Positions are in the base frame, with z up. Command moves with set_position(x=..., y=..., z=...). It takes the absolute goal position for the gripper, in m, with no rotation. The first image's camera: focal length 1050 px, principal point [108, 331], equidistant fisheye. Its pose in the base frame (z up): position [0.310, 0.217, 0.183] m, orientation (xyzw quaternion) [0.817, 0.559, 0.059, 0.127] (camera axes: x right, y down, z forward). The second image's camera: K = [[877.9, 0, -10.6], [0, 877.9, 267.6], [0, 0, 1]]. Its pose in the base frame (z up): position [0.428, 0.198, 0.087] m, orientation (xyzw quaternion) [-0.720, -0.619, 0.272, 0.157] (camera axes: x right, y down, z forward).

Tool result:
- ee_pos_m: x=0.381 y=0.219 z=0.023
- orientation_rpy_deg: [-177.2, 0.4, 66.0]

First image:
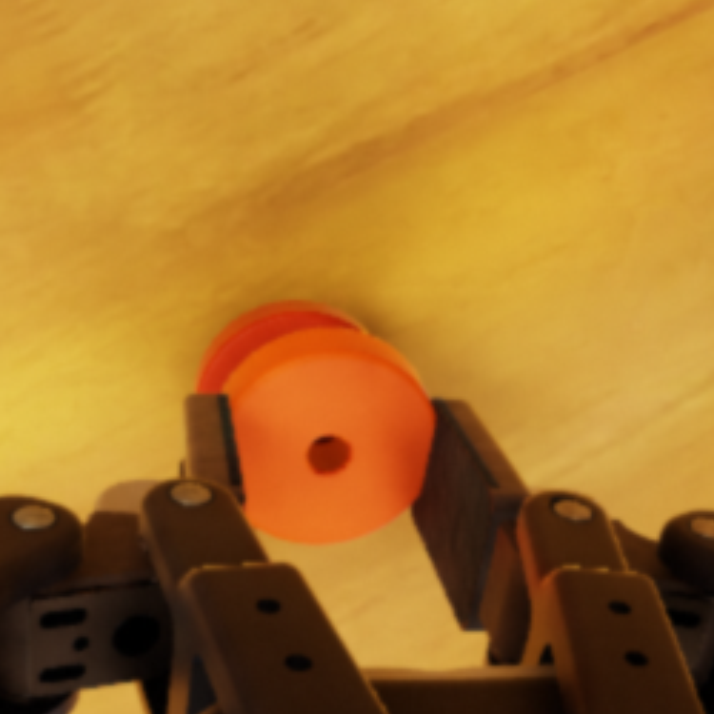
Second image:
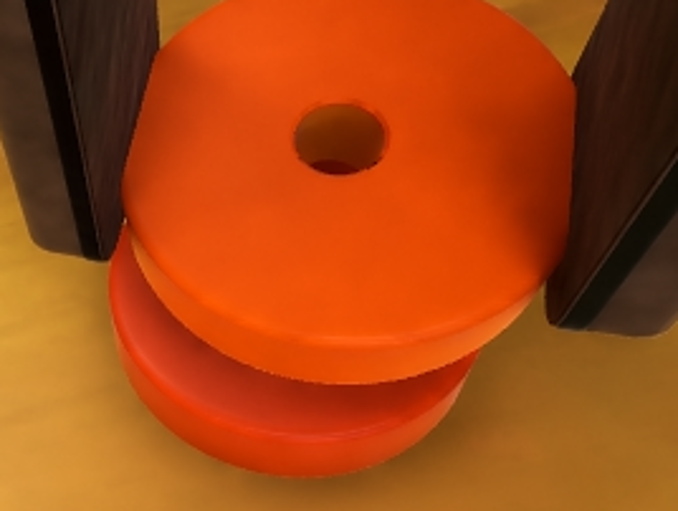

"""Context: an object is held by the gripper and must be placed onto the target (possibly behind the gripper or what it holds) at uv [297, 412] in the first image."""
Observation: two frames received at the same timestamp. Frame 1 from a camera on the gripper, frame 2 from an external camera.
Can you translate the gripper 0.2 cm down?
set_position(x=0.381, y=0.219, z=0.021)
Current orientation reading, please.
[-177.2, 0.4, 66.0]
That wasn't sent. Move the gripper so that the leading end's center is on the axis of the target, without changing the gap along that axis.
set_position(x=0.382, y=0.216, z=0.023)
